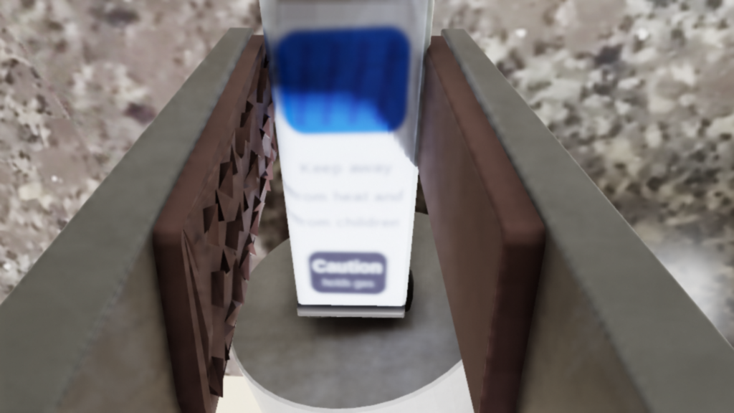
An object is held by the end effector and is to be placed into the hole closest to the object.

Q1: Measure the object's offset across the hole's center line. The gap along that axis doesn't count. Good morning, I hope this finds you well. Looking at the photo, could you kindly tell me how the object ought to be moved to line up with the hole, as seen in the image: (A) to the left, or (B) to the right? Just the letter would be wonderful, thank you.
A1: B
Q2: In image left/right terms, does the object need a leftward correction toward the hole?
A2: No
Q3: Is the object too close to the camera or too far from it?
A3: Too close
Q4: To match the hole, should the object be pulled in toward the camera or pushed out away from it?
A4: Pushed out
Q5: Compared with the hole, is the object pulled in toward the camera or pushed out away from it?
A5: Pulled in
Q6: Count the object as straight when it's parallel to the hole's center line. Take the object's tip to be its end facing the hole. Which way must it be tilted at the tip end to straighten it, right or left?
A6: right
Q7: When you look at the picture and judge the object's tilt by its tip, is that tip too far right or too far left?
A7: The tip is too far left.
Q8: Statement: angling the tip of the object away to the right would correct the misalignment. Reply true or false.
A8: true
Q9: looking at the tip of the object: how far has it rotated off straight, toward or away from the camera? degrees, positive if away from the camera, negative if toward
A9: +3.1°
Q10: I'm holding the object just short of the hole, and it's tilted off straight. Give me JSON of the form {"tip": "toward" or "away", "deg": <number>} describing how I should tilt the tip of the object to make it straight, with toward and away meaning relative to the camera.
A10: {"tip": "toward", "deg": 3.1}
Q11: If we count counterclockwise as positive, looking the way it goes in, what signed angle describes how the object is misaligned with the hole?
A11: 5.6°
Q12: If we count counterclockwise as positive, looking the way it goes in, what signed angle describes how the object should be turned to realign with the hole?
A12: -5.6°
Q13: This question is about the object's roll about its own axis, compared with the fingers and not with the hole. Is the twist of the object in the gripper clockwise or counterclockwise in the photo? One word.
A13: clockwise
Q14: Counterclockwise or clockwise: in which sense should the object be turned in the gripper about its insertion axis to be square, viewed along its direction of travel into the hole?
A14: Counterclockwise
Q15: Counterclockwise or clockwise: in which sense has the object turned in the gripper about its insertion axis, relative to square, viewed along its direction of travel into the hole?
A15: Clockwise
